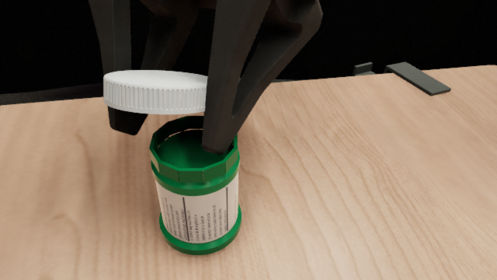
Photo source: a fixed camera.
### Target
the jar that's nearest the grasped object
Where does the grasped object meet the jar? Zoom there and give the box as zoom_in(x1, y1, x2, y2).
zoom_in(40, 10, 280, 250)
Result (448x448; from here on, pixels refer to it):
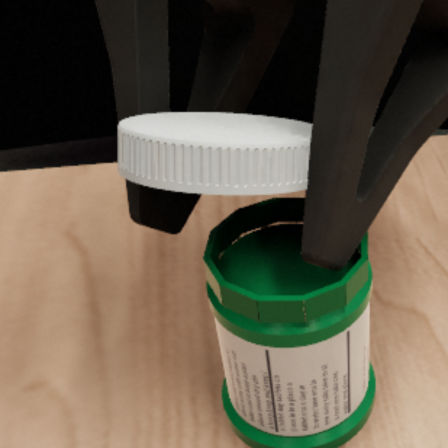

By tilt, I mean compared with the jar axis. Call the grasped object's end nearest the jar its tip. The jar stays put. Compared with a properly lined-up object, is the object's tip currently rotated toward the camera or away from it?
The tip is rotated 21° toward the camera.

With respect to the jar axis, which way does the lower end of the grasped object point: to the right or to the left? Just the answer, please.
Left

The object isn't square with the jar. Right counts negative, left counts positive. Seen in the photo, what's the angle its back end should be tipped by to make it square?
8°

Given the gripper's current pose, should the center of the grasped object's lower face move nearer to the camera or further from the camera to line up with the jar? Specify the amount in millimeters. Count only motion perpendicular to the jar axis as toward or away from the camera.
5.7 mm nearer
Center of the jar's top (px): x=288, y=244
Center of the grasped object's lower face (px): x=226, y=171
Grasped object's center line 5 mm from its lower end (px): x=226, y=146
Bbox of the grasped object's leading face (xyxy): [117, 152, 328, 195]
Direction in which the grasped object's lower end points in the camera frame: [-0.08, 0.95, 0.29]
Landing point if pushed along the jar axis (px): x=235, y=233
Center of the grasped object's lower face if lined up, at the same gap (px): x=282, y=181
